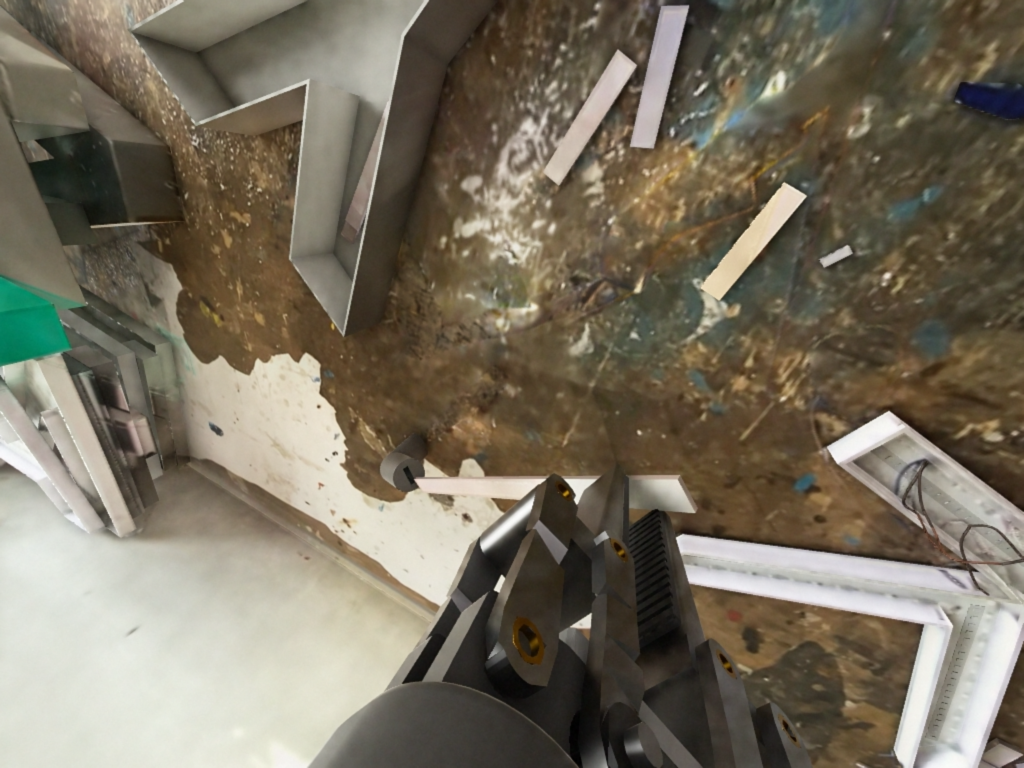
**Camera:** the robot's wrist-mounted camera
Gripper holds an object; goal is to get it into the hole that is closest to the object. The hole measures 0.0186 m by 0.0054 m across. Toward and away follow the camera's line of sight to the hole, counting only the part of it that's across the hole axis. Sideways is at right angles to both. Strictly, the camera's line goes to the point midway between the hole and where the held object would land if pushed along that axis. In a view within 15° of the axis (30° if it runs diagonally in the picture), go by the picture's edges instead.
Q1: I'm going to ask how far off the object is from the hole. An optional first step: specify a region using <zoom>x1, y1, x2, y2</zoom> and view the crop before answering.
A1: <zoom>380, 430, 480, 530</zoom>
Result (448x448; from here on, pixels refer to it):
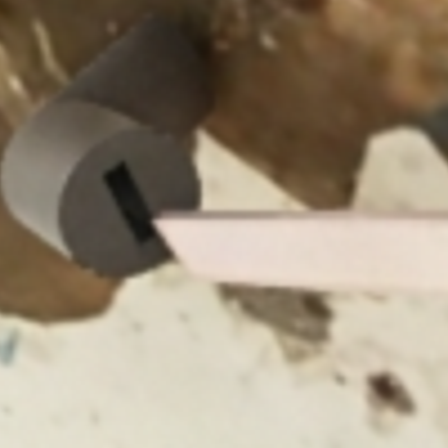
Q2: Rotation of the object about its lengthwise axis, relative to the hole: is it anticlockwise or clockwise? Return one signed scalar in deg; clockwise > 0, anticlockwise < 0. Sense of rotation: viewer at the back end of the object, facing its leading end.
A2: -4
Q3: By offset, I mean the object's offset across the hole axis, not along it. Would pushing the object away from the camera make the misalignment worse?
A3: Yes
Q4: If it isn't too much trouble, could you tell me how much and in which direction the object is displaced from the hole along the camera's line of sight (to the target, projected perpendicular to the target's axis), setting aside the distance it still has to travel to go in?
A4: 7 mm away from the camera
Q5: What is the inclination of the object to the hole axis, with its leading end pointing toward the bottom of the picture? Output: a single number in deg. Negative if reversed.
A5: 10
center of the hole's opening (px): [131, 203]
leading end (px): [177, 245]
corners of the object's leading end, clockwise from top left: [152, 219], [162, 211], [202, 271], [192, 279]
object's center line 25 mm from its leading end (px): [225, 247]
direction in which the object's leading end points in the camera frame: [-0.58, 0.20, 0.79]
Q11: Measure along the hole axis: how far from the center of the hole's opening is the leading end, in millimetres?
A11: Can't tell exactly from this far: roughly 2 to 42 mm. A closer look would help.
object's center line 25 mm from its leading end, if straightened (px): [219, 271]
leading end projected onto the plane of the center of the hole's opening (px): [151, 230]
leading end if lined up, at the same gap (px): [156, 218]
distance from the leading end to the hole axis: 8 mm
